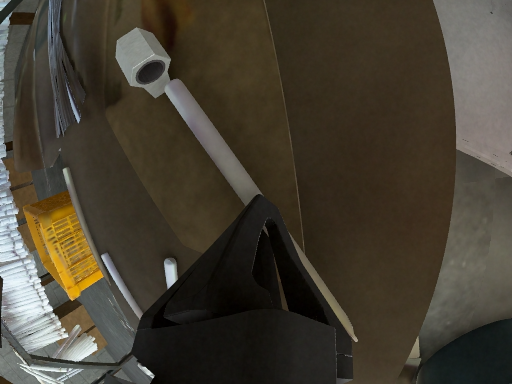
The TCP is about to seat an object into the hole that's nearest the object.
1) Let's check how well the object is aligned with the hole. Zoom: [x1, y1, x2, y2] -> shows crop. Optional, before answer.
[110, 40, 220, 150]
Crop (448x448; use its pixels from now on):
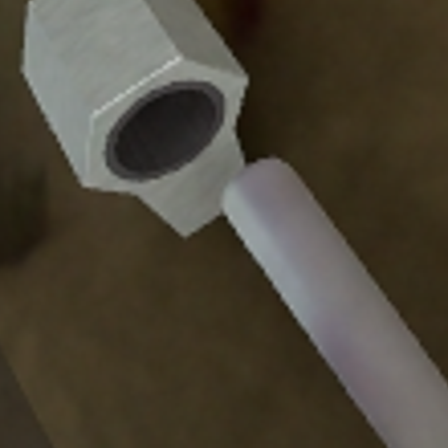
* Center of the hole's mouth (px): (165, 132)
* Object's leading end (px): (252, 181)
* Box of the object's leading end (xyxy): [218, 153, 285, 209]
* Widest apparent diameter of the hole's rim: 113 px
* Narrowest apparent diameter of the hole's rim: 67 px
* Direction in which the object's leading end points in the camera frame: [-0.58, -0.81, 0.01]
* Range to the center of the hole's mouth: 15.5 cm
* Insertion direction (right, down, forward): [-0.57, -0.82, 0.02]
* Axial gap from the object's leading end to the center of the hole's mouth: 14.7 mm
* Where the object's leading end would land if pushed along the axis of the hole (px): (210, 119)

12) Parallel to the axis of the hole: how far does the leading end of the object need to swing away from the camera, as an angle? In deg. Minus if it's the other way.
0

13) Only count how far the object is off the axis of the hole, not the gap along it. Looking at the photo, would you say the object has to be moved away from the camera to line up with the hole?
No

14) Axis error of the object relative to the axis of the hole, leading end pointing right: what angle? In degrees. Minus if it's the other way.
-1

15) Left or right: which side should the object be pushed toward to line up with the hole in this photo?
left

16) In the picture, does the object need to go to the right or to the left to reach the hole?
It needs to go to the left.
